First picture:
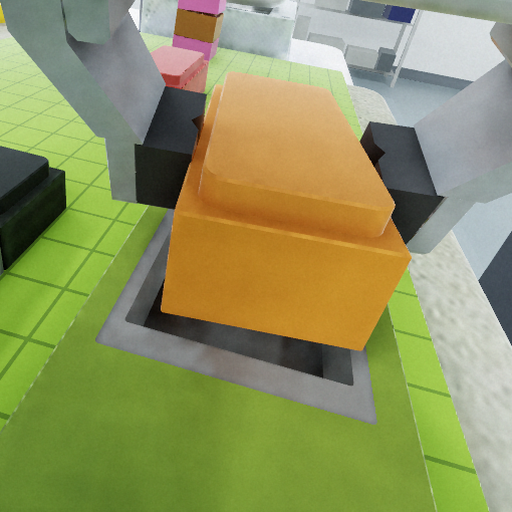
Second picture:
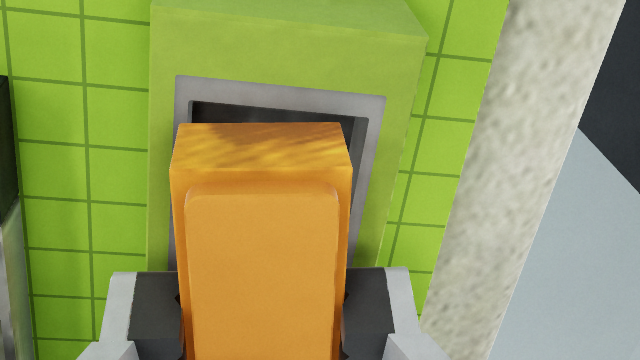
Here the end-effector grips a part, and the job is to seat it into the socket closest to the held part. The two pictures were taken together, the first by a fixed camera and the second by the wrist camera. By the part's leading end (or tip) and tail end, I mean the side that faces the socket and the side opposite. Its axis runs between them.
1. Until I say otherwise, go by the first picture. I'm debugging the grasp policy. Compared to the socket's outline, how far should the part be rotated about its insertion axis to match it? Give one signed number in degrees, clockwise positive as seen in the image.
6°
